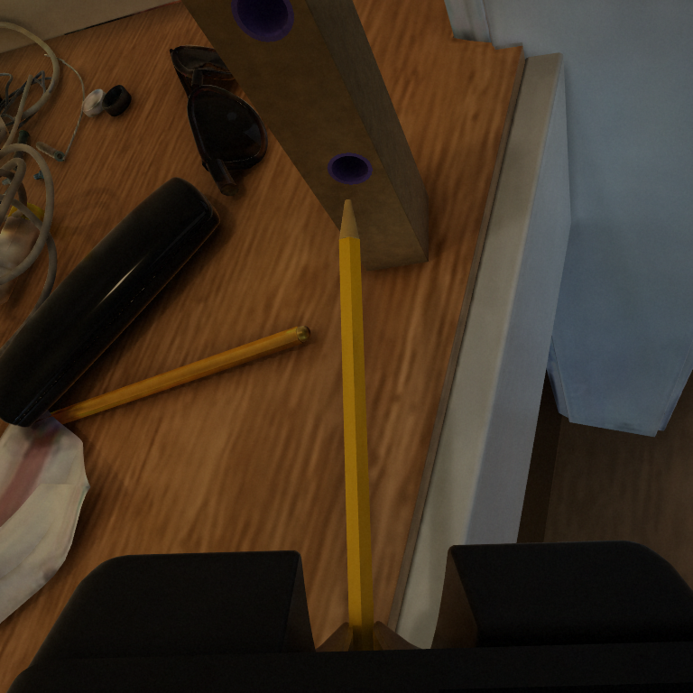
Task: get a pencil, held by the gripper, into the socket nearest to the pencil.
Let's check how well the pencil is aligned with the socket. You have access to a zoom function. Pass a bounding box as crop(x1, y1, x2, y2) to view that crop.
crop(260, 140, 420, 300)
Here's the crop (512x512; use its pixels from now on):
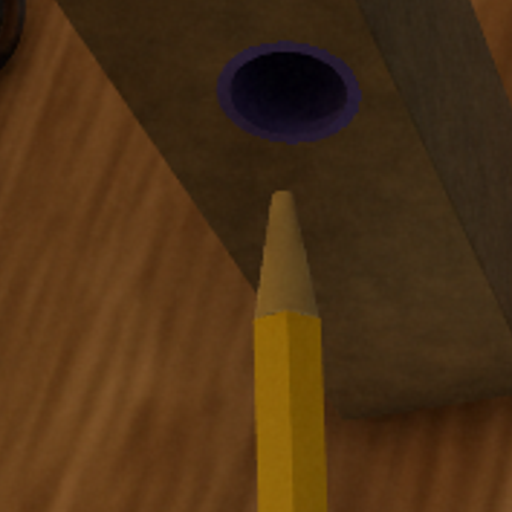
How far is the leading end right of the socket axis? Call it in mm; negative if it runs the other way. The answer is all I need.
0
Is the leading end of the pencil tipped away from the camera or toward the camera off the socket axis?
Toward
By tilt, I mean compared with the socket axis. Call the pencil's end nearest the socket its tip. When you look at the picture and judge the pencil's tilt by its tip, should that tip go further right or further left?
The tip should go further right.
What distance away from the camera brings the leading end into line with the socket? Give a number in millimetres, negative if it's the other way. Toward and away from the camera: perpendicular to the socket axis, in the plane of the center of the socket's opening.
-2
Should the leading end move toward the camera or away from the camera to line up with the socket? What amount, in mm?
Toward, 2 mm
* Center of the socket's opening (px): (288, 94)
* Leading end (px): (282, 195)
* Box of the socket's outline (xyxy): [229, 51, 347, 134]
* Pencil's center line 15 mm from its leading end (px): (286, 330)
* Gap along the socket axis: 12 mm
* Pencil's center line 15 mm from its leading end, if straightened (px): (272, 318)
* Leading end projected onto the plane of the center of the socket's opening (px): (289, 105)
